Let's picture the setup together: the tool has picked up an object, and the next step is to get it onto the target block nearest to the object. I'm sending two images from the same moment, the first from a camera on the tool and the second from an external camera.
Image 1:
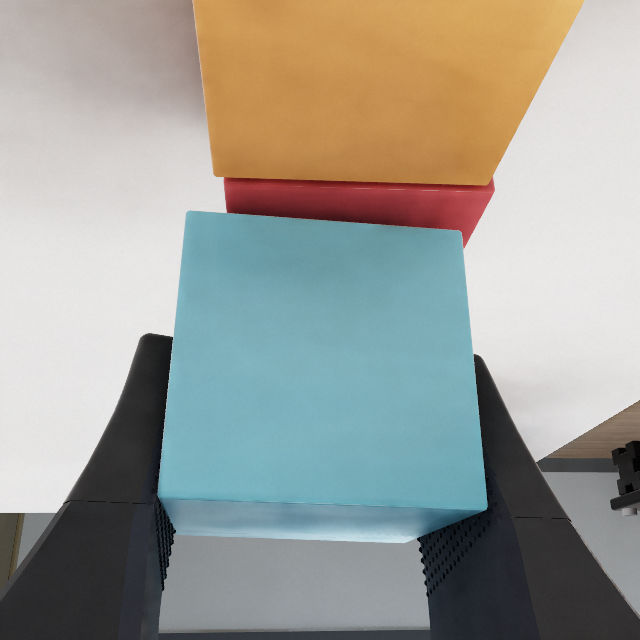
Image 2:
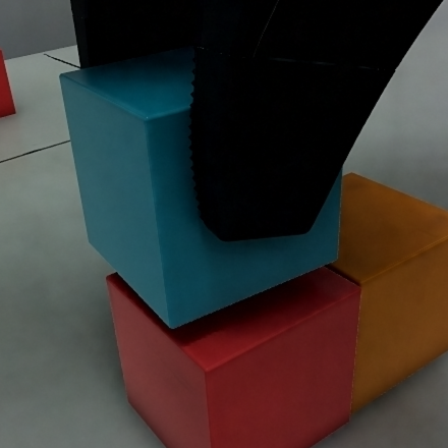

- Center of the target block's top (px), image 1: (347, 254)
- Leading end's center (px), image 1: (309, 281)
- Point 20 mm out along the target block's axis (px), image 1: (350, 364)
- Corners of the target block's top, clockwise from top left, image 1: (221, 183), (498, 190), (437, 306), (234, 302)
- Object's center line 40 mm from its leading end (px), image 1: (306, 526)
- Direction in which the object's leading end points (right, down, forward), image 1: [0.00, -0.91, 0.41]
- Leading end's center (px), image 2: (206, 251)
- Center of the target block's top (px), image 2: (228, 281)
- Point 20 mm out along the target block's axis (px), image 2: (223, 199)
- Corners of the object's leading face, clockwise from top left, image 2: (88, 243), (230, 195), (338, 260), (171, 331)
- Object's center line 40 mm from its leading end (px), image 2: (192, 68)
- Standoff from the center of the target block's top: 4.9 mm
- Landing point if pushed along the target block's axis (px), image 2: (207, 269)
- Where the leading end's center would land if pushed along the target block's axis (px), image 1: (309, 256)

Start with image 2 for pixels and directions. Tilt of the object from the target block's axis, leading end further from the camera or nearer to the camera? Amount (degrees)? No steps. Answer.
Nearer, 1°

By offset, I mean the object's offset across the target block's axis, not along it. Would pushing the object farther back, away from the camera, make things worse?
Yes

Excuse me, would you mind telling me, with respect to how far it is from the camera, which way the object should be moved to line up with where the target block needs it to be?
Nearer the camera

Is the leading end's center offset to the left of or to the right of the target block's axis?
Left

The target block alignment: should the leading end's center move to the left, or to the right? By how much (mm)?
Right, 4.3 mm

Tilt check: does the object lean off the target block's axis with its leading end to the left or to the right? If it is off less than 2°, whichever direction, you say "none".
none

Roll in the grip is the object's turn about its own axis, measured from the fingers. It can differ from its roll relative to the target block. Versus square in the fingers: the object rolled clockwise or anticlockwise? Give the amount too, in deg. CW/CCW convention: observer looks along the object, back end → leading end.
Anticlockwise, 1°

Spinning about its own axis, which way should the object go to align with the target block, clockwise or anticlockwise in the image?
It should go anticlockwise.

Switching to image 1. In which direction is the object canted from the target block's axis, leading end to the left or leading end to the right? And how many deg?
Right, 1°
